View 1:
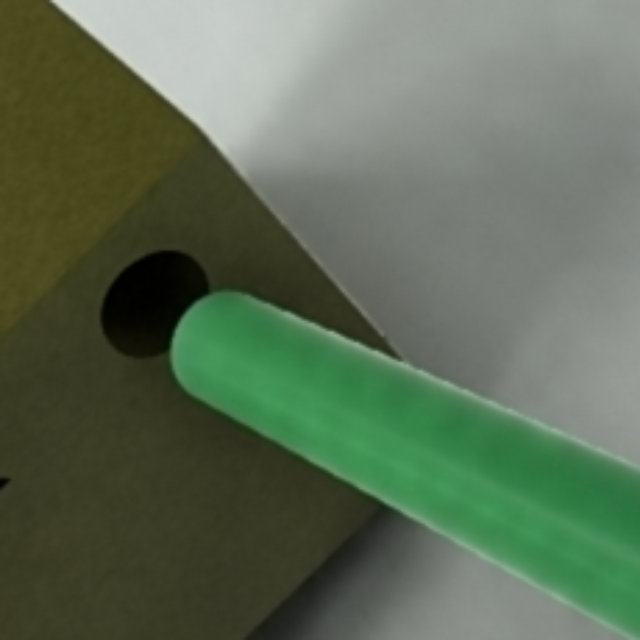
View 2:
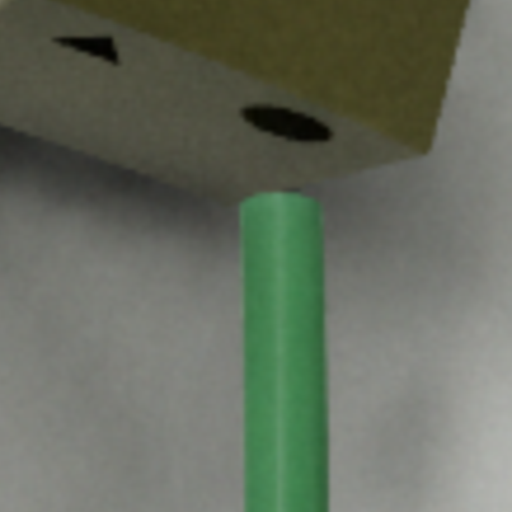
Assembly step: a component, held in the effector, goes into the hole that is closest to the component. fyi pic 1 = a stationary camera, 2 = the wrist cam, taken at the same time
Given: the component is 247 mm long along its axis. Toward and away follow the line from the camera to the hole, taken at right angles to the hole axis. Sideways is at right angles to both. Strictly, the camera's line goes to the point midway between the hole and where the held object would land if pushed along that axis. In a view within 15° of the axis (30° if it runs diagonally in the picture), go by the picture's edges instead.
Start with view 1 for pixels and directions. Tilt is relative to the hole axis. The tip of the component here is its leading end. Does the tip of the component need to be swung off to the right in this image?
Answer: Yes.

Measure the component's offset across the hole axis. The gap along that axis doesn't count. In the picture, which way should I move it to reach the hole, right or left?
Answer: left

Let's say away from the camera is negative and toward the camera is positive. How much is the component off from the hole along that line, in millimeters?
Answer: +1.2 mm

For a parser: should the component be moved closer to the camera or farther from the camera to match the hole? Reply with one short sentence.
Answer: It should be moved farther from the camera.

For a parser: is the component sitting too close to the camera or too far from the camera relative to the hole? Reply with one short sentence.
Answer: It is too close to the camera.

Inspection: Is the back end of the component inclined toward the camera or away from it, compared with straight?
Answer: The back end is inclined 12.8° toward the camera.
